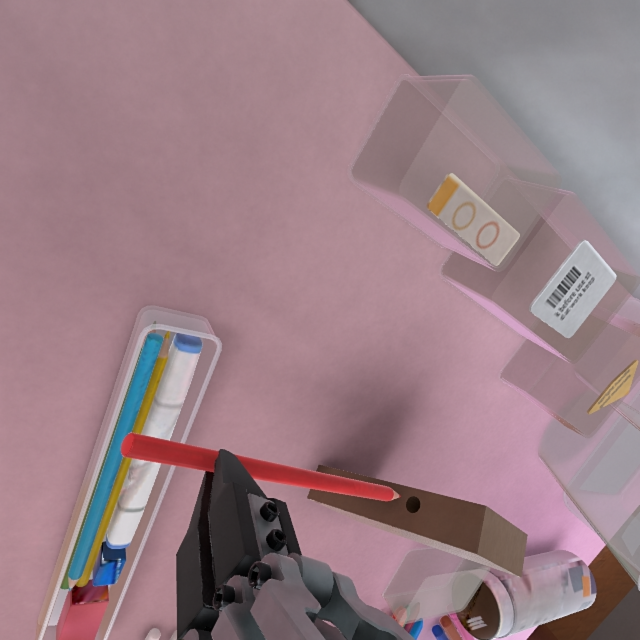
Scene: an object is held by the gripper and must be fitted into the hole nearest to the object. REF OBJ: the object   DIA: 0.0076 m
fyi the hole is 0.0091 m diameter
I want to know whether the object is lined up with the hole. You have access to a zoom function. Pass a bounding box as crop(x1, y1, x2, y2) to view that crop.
crop(350, 440, 450, 540)
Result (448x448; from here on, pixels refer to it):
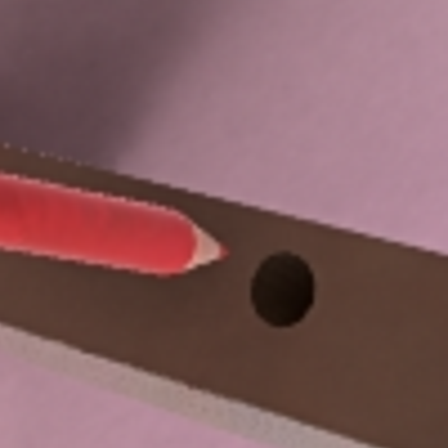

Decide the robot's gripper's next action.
Tilt the object's back end 9 degrees up in the image and 5 degrees away from the camera, pivoting on its leading end. Shift the object 5.3 mm toward the camera. Then push it straight in.
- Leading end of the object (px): (225, 252)
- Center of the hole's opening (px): (282, 289)
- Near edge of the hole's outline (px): (312, 306)
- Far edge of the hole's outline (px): (254, 273)
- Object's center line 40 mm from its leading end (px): (44, 218)
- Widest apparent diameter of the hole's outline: 76 px
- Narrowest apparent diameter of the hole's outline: 64 px
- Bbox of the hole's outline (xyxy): [250, 252, 315, 327]
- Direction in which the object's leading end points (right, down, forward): [0.63, 0.36, 0.69]
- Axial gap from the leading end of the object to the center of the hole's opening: 6.6 mm
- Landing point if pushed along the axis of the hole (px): (251, 267)
